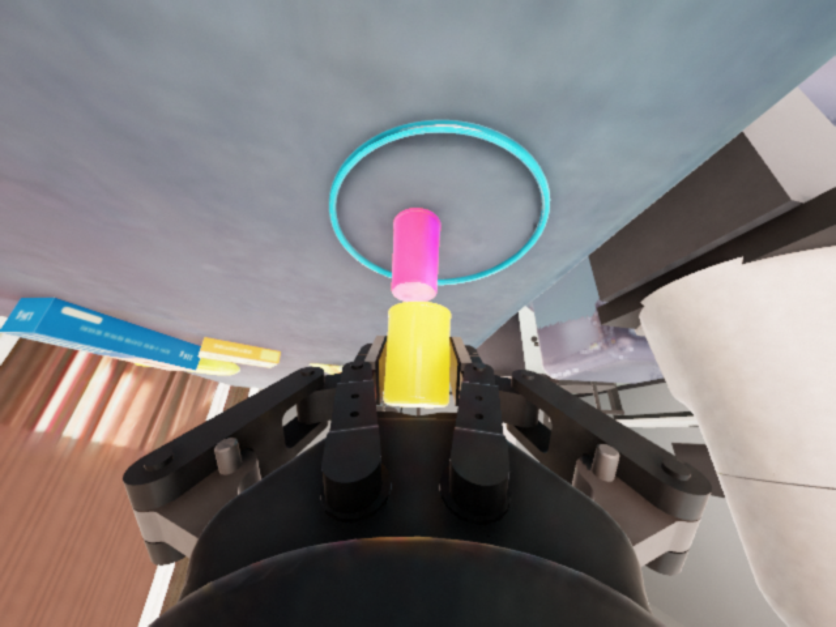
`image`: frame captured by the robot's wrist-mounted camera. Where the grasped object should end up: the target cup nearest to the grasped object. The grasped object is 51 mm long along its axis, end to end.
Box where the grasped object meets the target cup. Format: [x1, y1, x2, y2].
[360, 240, 530, 410]
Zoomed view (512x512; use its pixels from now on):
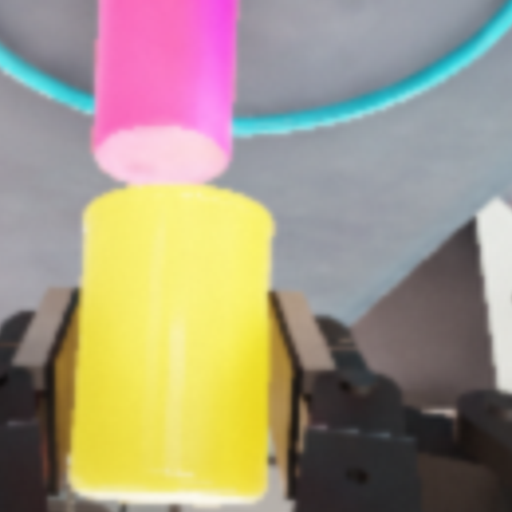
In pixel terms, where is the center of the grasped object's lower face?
(177, 223)
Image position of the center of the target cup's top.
(161, 162)
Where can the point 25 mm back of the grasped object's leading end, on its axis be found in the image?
(173, 348)
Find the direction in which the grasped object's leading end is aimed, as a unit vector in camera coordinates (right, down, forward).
[0.04, -0.92, 0.39]
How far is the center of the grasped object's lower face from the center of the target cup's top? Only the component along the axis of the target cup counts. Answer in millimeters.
14.2 mm
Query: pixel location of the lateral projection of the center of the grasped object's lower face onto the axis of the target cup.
(158, 225)
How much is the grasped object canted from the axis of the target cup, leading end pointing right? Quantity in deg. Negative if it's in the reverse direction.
+0.1
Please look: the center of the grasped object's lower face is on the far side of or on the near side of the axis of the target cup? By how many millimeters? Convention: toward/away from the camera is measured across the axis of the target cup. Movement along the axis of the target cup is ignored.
near side, 1.3 mm
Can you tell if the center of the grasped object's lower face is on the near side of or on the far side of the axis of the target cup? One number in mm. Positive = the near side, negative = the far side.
+1.3
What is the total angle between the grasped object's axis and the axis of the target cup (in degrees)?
1.1°
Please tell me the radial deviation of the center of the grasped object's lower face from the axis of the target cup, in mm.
4.0 mm
